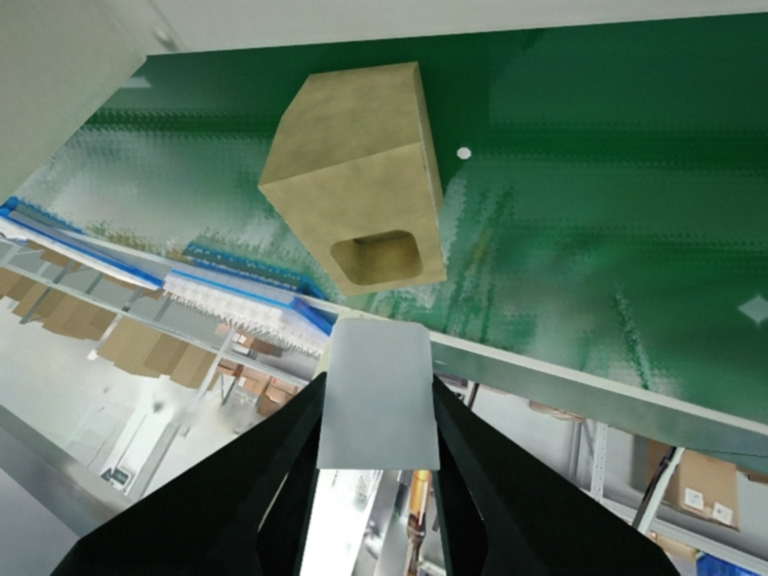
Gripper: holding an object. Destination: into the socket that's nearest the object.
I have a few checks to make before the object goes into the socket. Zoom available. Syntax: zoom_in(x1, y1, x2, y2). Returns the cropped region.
zoom_in(190, 200, 550, 560)
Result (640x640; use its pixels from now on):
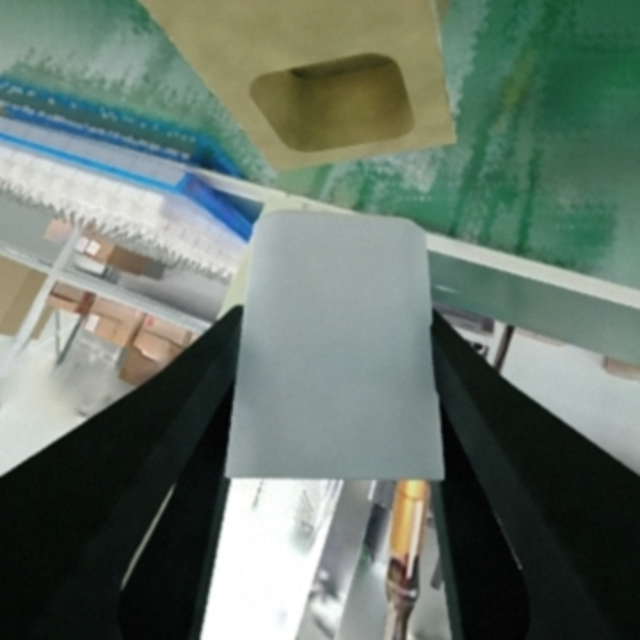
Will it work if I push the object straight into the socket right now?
No. Twist the object 25.0° counterclockwise, as seen from its rear end. Move the object 5.0 mm towards the camera. Then push it straight in.
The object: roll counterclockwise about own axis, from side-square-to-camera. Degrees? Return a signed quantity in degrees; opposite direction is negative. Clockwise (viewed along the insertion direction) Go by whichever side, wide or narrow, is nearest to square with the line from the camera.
-7.4
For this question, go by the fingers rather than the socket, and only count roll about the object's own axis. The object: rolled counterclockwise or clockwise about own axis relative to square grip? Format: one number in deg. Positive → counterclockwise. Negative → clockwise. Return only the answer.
-7.8
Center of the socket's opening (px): [335, 109]
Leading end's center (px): [334, 241]
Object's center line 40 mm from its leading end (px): [330, 433]
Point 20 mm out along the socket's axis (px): [335, 174]
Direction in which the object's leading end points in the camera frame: [0.01, -0.85, 0.52]
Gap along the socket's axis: 35.4 mm
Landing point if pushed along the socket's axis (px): [334, 120]
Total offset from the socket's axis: 5.0 mm
